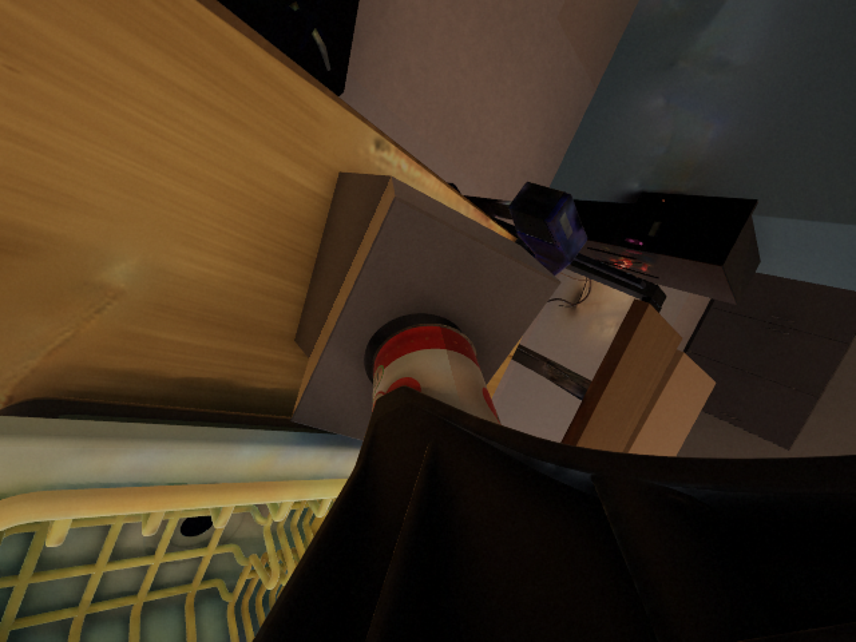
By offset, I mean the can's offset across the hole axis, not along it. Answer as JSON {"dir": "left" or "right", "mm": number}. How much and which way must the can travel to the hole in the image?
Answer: {"dir": "left", "mm": 3}

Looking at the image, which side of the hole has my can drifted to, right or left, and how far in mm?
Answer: Right, 3 mm

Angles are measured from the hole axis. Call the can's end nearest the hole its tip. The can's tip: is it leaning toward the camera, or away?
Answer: toward
